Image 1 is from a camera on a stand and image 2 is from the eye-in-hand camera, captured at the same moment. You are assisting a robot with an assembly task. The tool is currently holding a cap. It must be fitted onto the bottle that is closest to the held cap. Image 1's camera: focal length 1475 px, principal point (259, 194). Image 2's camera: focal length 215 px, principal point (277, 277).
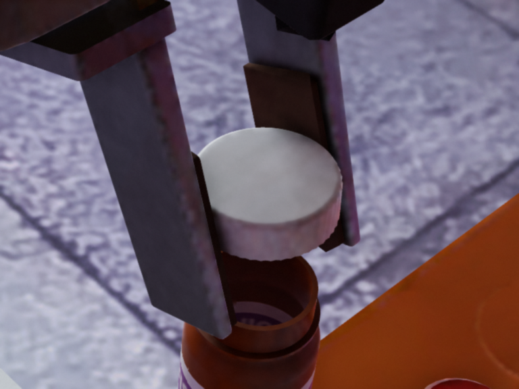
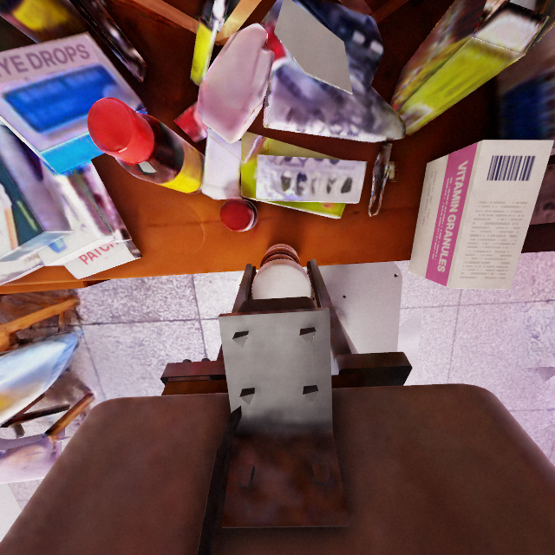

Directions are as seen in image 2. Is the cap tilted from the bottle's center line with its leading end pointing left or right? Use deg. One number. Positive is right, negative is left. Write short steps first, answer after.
Leading end at (281, 286)
10 mm back along its center line: (281, 292)
If it were straight, that would be at (281, 290)
The difference has a component of 0.1 px right
At about 1.64 px/mm, that's 0.1 / 1.64 = 0.1 mm
Its back end leans asin(0.1 / 10) = 1° that way, so its leading end points left
Answer: -1
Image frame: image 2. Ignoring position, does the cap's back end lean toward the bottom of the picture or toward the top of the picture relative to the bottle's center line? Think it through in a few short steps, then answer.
Leading end at (281, 286)
10 mm back along its center line: (281, 292)
If it were straight, that would be at (281, 290)
The difference has a component of 1.3 px toward the bottom of the picture
At about 1.56 px/mm, that's 1.3 / 1.56 = 0.8 mm
Its back end leans asin(0.8 / 10) = 5° that way, so its leading end points toward the top of the picture
Answer: down
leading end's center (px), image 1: (264, 207)
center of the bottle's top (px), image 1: (258, 283)
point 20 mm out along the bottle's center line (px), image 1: (266, 231)
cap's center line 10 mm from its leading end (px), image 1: (265, 176)
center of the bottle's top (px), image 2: (280, 275)
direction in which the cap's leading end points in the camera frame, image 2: [0.02, -0.32, 0.95]
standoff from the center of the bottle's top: 29.5 mm
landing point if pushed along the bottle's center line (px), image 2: (282, 275)
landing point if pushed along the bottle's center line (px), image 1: (253, 286)
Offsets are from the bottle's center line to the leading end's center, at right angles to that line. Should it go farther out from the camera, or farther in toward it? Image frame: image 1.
Farther out from the camera, 1.1 mm.
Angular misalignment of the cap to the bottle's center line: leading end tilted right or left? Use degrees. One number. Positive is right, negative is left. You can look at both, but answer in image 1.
+4
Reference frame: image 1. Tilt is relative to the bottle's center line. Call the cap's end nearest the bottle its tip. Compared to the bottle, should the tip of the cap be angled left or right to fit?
Left.
